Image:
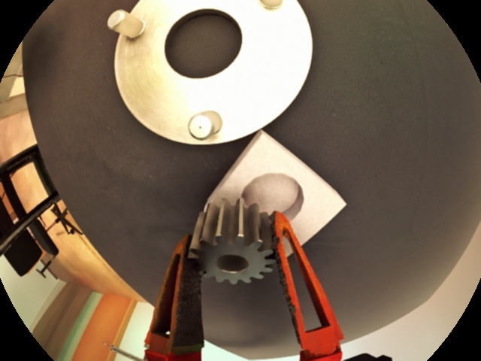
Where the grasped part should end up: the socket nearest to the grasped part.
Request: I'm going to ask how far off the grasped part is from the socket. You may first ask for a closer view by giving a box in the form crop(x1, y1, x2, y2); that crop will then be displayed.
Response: crop(130, 90, 330, 290)
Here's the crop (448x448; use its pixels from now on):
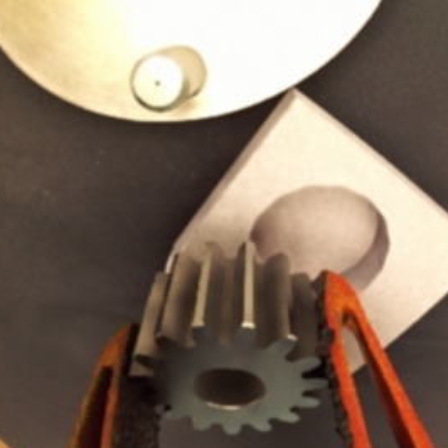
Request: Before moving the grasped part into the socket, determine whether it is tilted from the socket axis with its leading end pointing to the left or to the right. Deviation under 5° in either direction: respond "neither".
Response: neither
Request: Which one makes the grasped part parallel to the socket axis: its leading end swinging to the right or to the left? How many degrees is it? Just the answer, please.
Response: Right, 2°
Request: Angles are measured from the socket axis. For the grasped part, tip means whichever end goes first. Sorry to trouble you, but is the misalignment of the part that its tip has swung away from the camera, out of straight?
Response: No
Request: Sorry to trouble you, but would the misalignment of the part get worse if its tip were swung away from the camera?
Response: No
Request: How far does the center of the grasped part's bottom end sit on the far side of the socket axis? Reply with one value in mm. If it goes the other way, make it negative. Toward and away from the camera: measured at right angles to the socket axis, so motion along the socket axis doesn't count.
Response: 1.6
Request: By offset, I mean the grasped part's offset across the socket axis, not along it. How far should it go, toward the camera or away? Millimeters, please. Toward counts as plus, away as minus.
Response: +1.6 mm
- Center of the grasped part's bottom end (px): [233, 306]
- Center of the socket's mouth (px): [319, 251]
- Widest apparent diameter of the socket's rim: 143 px
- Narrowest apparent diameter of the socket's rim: 121 px
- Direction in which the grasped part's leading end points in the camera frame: [0.01, -0.49, 0.87]
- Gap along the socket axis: 22.0 mm
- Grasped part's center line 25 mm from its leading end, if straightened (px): [224, 382]
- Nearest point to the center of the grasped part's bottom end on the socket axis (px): [328, 298]
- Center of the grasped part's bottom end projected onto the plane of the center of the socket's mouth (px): [238, 259]
